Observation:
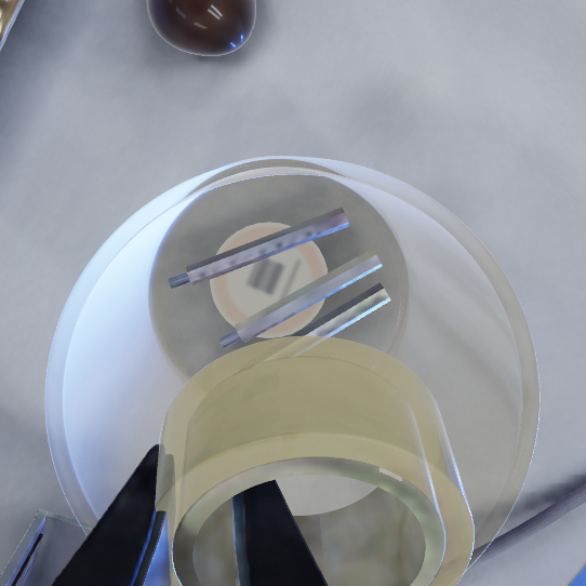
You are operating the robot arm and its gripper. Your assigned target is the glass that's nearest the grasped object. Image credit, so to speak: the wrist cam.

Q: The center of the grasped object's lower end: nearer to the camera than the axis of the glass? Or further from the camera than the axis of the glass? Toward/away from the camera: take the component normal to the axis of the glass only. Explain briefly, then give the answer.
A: Leading end at [301, 447], glass at [294, 401]
Gap along the axis ≈ 10.5 mm
Pushed straight in, it lands at [297, 419]
Its miss has a component of 18.4 px further from the camera
Scale that way ≈ 6.15 px/mm
Offset = 18.4 / 6.15 = 3.0 mm
Answer: Further
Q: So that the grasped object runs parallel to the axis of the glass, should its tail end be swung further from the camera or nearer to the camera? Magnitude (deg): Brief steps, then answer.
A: If it were straight, the grasped object would be seen about 24° from end-on
It's seen about 47° from end-on
Its tail end leans 47 - 24 = 23° further from the camera, so its leading end points nearer to the camera
Answer: 23 degrees nearer
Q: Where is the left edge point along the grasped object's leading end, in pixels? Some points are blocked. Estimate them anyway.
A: [161, 462]
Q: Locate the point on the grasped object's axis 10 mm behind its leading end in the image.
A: [306, 506]
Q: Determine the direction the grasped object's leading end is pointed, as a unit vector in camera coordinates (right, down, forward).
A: [-0.03, -0.44, 0.90]
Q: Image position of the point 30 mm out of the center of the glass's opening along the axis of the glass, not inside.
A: [307, 493]
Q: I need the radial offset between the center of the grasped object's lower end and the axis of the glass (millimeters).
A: 3.0
